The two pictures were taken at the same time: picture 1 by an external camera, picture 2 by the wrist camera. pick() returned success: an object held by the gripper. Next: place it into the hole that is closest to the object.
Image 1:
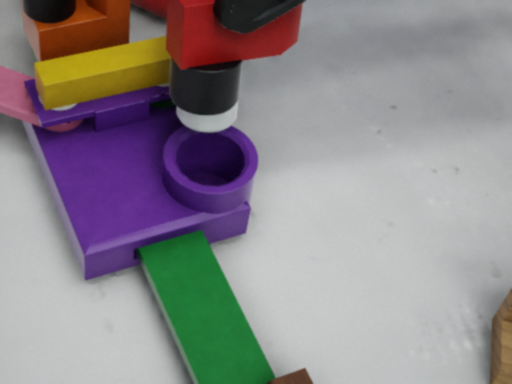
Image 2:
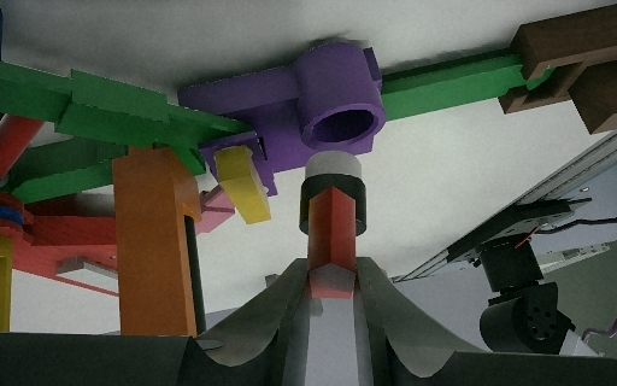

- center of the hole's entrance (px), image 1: (210, 155)
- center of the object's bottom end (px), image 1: (206, 117)
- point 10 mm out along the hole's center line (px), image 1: (213, 137)
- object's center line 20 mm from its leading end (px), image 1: (210, 67)
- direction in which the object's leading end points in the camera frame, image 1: [-0.09, 0.79, 0.61]
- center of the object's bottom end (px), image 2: (333, 162)
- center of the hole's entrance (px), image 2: (343, 129)
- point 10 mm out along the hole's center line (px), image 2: (350, 152)
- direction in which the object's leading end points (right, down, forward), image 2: [0.04, -0.91, 0.42]
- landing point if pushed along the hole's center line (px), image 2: (326, 133)
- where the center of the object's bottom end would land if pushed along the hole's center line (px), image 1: (203, 141)
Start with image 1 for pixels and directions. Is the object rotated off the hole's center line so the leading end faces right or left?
right
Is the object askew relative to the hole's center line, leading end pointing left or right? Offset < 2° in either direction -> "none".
right
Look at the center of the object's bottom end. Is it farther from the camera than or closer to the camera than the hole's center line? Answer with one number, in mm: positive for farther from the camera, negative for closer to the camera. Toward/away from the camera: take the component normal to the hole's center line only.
6.2
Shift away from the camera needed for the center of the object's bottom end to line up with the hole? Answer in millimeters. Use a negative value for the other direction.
-6.2
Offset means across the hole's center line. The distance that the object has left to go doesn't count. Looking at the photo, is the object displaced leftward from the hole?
Yes
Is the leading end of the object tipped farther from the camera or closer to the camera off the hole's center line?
closer
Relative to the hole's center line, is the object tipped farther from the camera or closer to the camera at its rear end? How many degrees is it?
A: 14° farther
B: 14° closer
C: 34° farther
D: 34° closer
A
